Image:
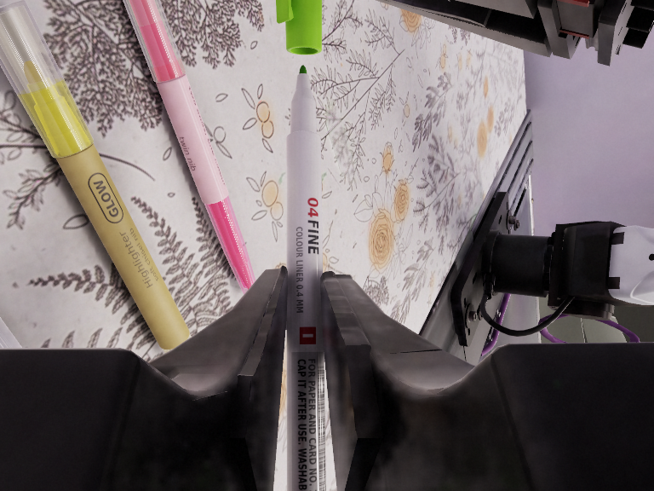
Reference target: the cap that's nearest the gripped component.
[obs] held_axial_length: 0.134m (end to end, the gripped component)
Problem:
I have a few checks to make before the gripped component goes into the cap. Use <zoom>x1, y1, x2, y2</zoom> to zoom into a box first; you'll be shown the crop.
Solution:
<zoom>240, 10, 410, 180</zoom>
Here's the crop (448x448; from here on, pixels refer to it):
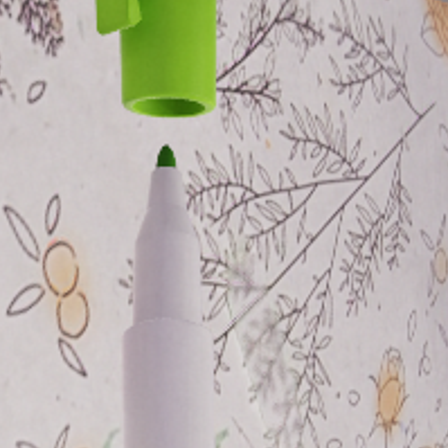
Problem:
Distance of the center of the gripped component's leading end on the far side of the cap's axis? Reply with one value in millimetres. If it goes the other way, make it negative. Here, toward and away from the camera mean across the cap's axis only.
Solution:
-3.8
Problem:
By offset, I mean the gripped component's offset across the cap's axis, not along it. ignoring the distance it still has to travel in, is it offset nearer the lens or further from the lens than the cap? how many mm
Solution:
nearer the lens, 3.8 mm
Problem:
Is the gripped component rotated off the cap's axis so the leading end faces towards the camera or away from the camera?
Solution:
away
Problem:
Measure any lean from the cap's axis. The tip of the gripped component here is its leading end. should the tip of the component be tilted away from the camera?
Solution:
no
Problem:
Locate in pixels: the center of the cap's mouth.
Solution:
(168,106)
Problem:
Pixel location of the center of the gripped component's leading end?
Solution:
(166,145)
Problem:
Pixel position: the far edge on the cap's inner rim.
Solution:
(169,114)
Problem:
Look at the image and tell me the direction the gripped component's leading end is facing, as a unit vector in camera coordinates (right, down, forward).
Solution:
[-0.02, -0.98, 0.20]
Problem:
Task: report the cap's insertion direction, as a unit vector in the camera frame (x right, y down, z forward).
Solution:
[0.00, -0.99, -0.13]
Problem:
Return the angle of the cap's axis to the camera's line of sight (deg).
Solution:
77 deg
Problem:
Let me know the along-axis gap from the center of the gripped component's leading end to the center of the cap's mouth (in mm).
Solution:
5.2 mm
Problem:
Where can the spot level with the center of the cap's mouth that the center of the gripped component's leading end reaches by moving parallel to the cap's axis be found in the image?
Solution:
(165,98)
